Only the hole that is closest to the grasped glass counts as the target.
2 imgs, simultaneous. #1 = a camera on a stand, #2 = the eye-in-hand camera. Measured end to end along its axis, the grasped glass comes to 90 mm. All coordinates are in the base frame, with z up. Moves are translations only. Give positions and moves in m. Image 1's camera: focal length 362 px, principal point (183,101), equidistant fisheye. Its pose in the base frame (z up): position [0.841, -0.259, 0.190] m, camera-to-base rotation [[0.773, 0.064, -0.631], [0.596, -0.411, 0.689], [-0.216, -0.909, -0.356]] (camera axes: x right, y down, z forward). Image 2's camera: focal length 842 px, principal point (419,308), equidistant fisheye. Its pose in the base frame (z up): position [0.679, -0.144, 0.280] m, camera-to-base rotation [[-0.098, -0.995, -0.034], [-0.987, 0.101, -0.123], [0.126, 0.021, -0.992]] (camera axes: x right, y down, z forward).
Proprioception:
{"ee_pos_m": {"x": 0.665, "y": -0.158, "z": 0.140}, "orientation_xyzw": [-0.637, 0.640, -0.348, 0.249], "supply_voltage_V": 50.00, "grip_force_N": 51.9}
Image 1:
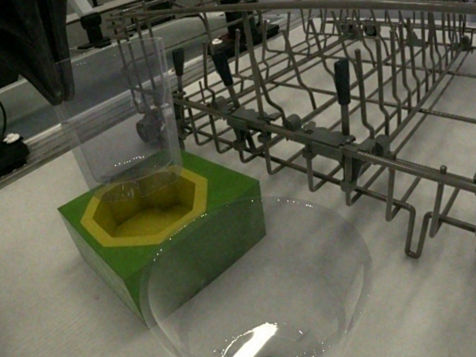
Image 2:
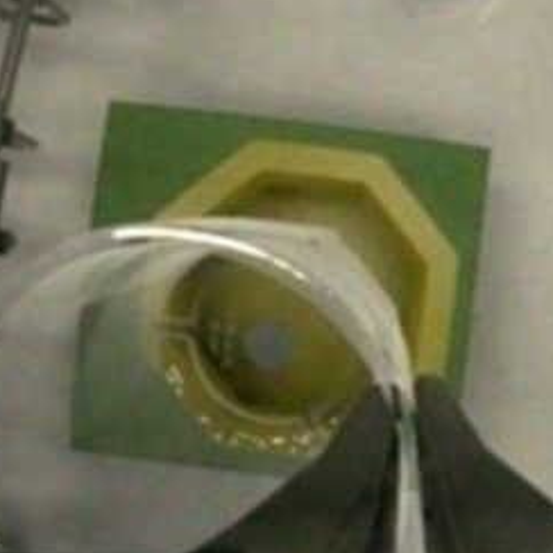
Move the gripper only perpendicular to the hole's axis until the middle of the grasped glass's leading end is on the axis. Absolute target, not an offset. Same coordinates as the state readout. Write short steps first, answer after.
Now at {"x": 0.665, "y": -0.158, "z": 0.140}
Move by {"x": 0.009, "y": -0.007, "z": 0.000}
x: 0.665 + 0.009 = 0.674
y: -0.158 - 0.007 = -0.165
z: 0.140 + 0.000 = 0.140
Answer: {"x": 0.674, "y": -0.165, "z": 0.140}
